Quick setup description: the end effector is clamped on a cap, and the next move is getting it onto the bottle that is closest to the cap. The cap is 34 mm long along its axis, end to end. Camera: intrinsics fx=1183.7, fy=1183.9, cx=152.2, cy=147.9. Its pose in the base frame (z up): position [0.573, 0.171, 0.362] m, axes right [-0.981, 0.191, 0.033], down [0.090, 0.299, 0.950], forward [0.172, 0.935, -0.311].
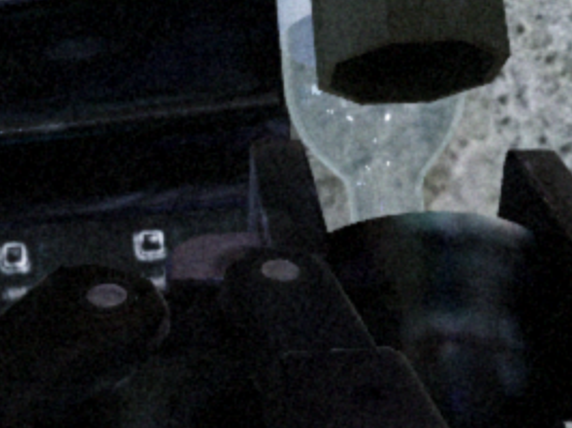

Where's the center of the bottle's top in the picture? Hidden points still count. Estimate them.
(411, 72)
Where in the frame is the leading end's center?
(420, 259)
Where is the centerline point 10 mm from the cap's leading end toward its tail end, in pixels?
(426, 331)
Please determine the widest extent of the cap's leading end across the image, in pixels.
241
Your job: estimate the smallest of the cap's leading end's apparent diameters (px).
88
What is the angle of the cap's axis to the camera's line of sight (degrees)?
68
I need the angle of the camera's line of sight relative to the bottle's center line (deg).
69
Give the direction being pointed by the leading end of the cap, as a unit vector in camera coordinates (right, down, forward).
[0.02, -0.89, 0.46]
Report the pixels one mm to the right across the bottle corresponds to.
7.7
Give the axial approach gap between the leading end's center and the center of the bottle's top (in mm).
24
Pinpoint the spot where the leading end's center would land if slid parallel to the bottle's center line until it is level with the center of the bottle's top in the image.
(402, 89)
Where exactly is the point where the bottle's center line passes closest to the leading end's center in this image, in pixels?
(430, 248)
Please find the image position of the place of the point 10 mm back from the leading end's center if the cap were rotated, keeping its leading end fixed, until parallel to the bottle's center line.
(428, 335)
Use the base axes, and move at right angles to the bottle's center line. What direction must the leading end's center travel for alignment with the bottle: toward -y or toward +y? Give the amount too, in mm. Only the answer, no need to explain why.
6 mm -y
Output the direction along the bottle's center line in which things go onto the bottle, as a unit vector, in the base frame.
[0.00, 0.00, -1.00]
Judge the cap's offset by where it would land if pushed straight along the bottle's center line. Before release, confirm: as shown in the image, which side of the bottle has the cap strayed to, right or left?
Left
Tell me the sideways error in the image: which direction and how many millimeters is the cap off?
Left, 1 mm
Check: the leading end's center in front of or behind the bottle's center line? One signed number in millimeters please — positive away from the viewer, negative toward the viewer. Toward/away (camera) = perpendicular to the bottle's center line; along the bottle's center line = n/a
6
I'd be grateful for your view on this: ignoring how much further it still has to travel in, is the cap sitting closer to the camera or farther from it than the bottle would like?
farther
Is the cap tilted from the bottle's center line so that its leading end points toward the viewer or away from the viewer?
Away
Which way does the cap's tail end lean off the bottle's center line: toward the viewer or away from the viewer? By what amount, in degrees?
10 deg toward
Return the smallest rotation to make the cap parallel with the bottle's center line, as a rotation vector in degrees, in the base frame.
[-10, -1, 0]
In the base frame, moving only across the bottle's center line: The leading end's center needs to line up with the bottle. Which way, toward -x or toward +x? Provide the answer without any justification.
-x
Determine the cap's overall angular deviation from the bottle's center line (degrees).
10
